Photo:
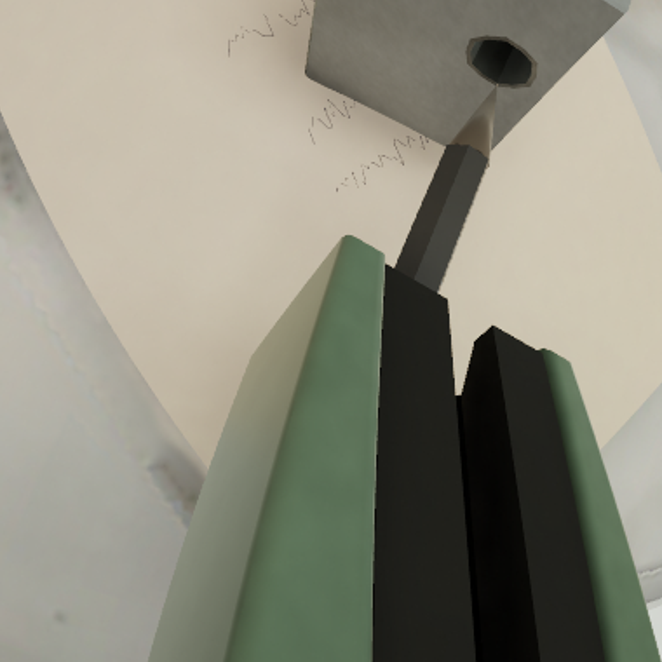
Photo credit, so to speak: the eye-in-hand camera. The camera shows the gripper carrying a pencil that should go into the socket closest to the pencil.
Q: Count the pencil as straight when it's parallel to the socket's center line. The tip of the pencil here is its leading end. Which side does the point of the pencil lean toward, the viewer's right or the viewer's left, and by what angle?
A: The viewer's left, 2°

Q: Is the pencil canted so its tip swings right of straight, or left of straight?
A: Left

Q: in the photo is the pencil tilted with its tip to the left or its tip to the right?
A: left

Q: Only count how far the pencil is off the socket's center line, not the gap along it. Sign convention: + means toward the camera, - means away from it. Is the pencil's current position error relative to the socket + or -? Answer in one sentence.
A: The error is -.

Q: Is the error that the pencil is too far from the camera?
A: Yes

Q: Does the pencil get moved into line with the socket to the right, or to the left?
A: left

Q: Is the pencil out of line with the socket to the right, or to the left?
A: right

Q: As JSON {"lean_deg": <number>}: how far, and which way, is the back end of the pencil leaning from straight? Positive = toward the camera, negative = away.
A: {"lean_deg": 3}

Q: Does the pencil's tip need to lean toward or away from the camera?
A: It needs to lean toward the camera.
